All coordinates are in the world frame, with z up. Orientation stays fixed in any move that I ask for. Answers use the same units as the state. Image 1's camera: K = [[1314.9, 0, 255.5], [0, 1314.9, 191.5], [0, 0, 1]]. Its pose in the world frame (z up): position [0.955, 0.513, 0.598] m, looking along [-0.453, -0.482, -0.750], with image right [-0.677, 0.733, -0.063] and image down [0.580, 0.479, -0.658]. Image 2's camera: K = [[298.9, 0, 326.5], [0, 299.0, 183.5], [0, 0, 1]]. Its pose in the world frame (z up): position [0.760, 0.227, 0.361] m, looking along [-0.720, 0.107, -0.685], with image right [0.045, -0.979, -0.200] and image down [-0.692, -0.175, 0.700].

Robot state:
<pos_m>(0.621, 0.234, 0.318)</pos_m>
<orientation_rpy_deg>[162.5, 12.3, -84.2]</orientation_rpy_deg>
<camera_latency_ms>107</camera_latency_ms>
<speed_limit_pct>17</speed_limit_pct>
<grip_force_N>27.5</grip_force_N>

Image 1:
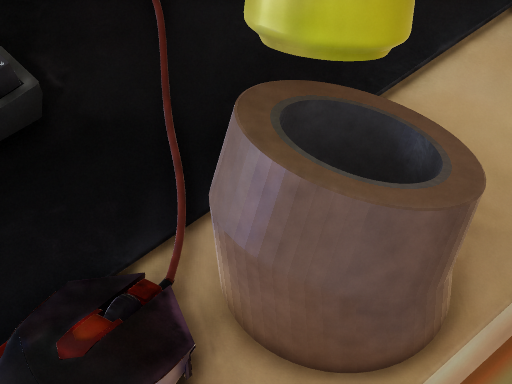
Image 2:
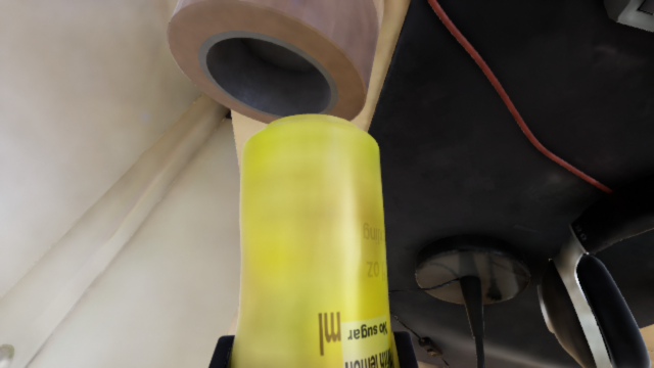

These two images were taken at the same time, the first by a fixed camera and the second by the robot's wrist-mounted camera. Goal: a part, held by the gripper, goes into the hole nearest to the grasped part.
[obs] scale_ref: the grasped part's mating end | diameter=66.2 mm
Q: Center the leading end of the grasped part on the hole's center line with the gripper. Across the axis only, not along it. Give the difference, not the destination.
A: (-0.001, 0.029, -0.001)
